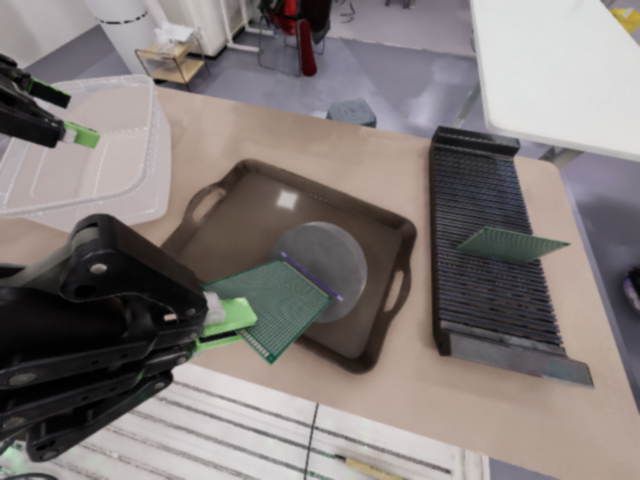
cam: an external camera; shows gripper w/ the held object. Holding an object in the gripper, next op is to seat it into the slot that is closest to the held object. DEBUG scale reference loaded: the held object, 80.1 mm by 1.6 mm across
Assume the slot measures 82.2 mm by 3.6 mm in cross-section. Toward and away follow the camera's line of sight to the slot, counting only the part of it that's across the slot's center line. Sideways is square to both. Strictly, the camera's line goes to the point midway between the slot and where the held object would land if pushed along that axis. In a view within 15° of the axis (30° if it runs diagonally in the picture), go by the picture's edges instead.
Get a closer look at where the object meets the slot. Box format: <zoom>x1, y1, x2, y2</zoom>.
<zoom>250, 200, 390, 340</zoom>
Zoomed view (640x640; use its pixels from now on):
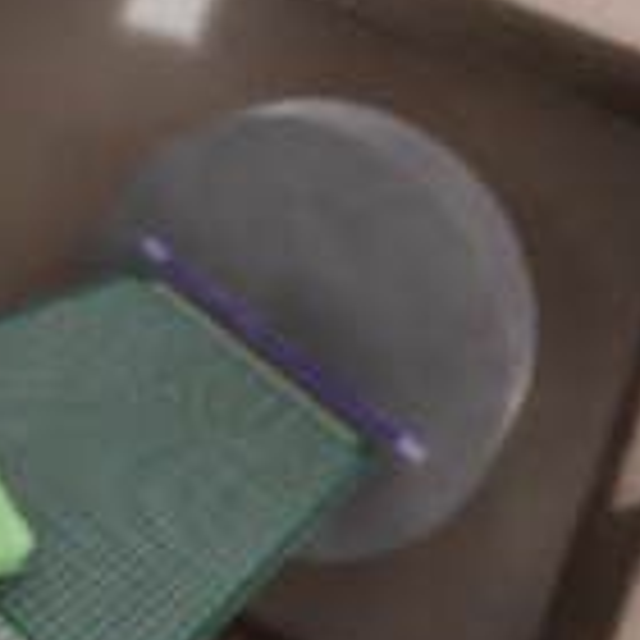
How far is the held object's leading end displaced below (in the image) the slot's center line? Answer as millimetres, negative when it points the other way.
-1.0
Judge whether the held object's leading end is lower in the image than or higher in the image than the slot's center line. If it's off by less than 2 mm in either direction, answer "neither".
neither
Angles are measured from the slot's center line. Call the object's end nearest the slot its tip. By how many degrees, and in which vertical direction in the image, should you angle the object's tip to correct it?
3° up
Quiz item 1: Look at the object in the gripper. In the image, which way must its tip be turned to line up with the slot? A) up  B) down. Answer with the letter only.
A
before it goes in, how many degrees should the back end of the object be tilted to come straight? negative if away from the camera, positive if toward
-3°
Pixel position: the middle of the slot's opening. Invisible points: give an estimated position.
(278, 345)
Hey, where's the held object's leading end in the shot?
(255, 358)
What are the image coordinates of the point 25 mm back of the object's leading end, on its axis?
(209, 386)
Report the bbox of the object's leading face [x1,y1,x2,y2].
[141, 266, 379, 457]
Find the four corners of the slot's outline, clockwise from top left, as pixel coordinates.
(166, 251), (403, 435), (396, 445), (161, 261)
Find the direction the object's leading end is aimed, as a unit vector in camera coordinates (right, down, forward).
[0.39, -0.11, 0.92]
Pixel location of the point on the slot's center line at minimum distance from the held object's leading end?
(258, 360)
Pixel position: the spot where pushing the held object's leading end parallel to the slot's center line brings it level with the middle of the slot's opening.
(275, 343)
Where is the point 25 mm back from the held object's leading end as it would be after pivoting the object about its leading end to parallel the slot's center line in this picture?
(209, 393)
